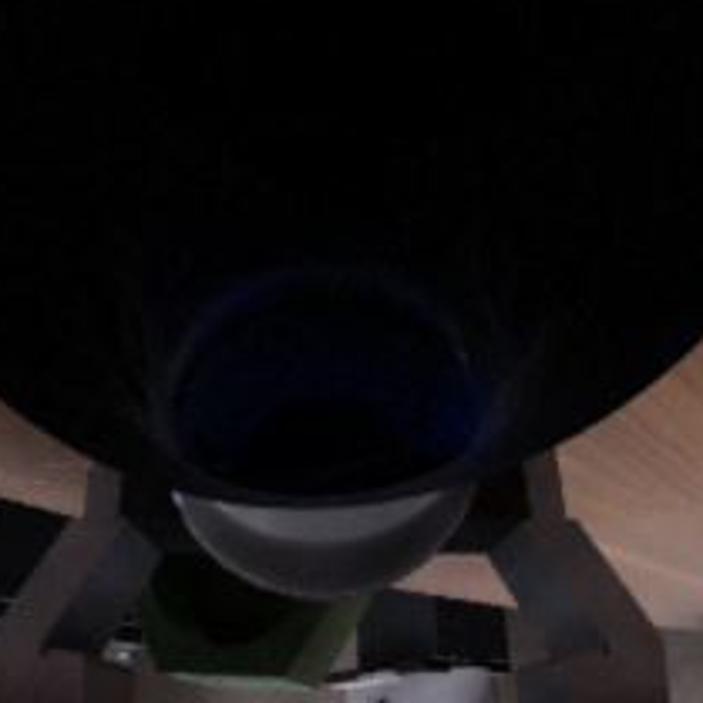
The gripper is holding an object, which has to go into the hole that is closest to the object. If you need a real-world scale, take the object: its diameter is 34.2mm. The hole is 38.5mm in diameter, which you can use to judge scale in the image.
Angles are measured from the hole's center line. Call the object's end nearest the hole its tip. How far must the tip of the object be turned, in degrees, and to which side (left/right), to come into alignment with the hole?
10 degrees, right
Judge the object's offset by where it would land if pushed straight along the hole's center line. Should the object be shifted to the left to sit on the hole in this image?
Yes
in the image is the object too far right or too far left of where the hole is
too far right
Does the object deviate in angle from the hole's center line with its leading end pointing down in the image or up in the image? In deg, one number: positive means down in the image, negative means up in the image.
-13
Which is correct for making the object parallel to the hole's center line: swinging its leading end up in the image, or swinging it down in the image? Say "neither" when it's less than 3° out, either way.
down
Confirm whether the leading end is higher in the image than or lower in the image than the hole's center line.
higher
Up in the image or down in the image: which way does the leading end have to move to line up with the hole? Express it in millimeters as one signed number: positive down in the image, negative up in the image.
5.1
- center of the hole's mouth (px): (225, 563)
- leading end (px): (324, 505)
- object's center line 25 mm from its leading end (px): (324, 484)
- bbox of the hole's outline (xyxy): [150, 486, 306, 646]
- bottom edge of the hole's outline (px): (220, 646)
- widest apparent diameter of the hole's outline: 165 px
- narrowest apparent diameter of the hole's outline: 151 px
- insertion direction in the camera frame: [0.12, 0.46, 0.88]
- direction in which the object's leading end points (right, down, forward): [-0.05, 0.24, 0.97]
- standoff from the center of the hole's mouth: 21.8 mm
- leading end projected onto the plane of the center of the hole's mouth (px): (341, 539)
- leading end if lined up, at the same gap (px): (191, 533)
